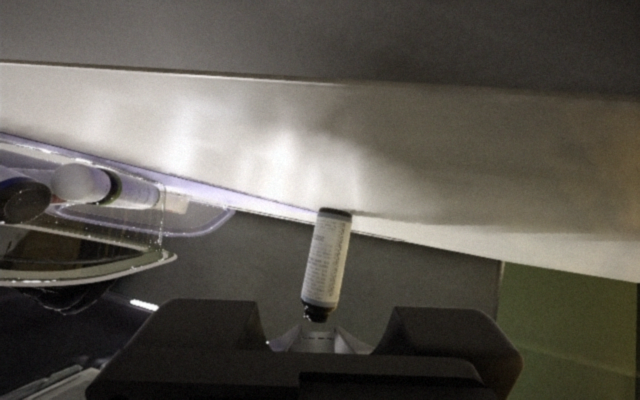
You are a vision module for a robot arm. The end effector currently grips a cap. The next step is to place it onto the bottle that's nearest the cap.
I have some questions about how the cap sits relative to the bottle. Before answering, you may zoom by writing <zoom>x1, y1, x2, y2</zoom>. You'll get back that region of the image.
<zoom>280, 290, 380, 390</zoom>
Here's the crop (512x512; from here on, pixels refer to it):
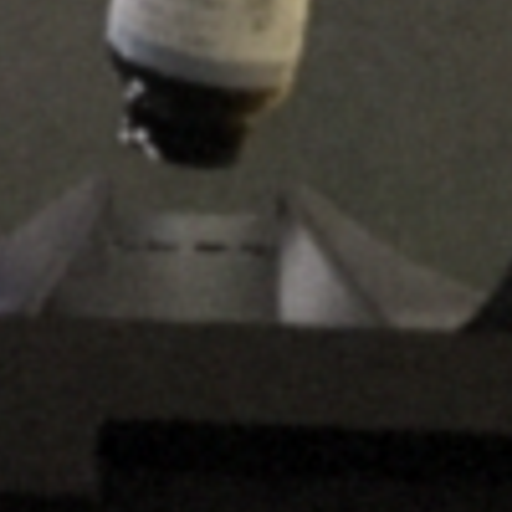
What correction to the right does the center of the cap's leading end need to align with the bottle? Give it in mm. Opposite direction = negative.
-3.2
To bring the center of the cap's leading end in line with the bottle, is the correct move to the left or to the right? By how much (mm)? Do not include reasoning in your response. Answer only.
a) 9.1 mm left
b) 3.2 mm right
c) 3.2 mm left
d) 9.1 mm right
c
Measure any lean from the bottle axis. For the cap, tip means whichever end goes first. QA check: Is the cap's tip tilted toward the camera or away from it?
The tip is tilted 23° away from the camera.
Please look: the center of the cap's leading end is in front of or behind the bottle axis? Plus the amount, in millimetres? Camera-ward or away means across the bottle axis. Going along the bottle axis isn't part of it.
1.8 mm in front
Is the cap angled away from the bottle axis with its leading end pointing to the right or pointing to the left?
left
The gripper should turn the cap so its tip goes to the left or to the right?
So the tip goes to the right.
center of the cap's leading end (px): (196, 216)
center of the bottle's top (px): (183, 141)
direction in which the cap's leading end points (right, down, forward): [0.04, -0.86, 0.51]
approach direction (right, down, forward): [0.19, -0.97, 0.12]
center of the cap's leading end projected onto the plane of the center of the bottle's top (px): (208, 152)
